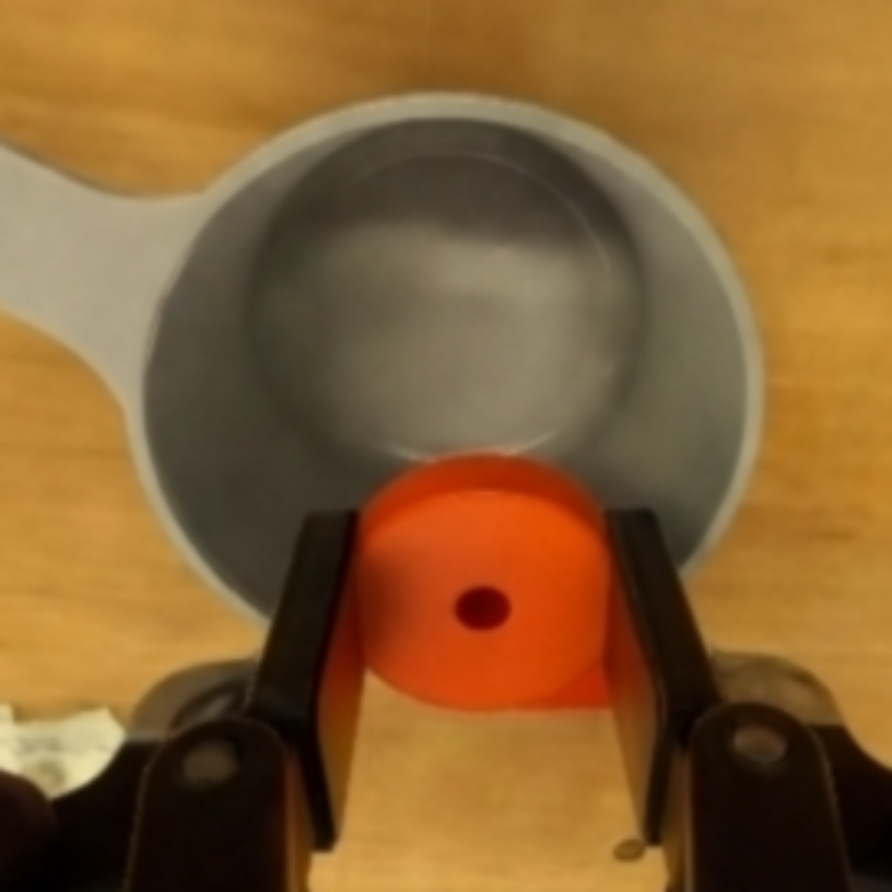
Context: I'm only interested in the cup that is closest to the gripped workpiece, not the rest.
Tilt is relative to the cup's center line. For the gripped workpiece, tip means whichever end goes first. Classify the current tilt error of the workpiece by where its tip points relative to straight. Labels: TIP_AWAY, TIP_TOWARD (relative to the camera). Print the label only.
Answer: TIP_TOWARD
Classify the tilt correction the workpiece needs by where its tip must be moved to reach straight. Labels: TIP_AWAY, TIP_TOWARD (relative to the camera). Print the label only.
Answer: TIP_AWAY
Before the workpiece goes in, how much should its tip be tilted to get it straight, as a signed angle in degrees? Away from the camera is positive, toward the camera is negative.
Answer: +4°
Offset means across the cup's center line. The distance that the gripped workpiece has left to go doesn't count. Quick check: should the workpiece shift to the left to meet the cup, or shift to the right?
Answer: It should shift to the left.
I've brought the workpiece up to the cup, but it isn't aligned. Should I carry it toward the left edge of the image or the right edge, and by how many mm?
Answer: The left edge, 3.4 mm
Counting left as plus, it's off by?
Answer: -3.4 mm
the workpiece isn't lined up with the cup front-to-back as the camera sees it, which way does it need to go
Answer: forward, toward the camera
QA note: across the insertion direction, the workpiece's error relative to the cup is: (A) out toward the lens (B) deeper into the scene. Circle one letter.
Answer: B
